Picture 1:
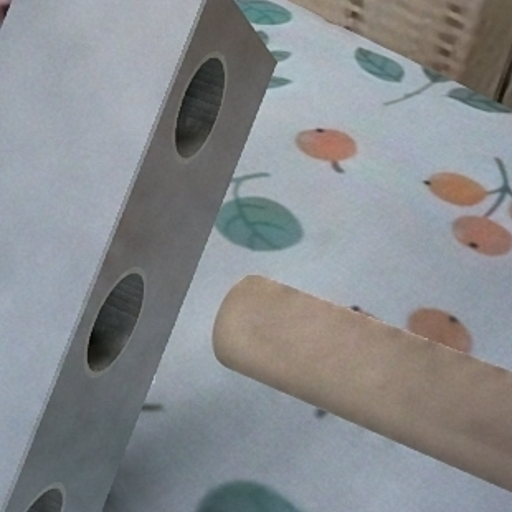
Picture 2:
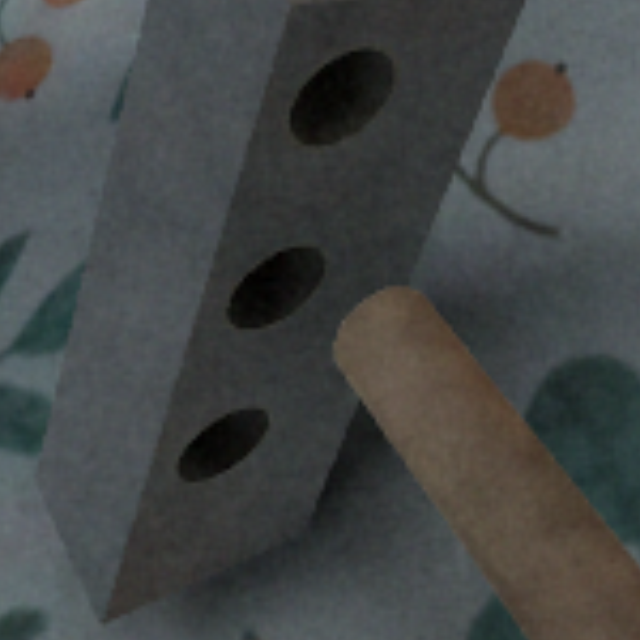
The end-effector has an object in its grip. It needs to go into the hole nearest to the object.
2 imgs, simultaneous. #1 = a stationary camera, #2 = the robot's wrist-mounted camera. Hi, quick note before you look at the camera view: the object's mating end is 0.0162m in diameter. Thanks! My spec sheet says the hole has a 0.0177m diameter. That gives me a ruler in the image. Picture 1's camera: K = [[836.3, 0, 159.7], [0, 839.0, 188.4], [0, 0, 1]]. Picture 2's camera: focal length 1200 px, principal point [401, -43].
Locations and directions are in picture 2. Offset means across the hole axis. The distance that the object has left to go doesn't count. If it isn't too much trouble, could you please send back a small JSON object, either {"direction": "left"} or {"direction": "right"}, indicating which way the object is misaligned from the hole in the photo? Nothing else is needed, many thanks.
{"direction": "right"}
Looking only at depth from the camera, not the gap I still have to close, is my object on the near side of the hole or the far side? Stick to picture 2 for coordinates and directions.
It's on the near side.
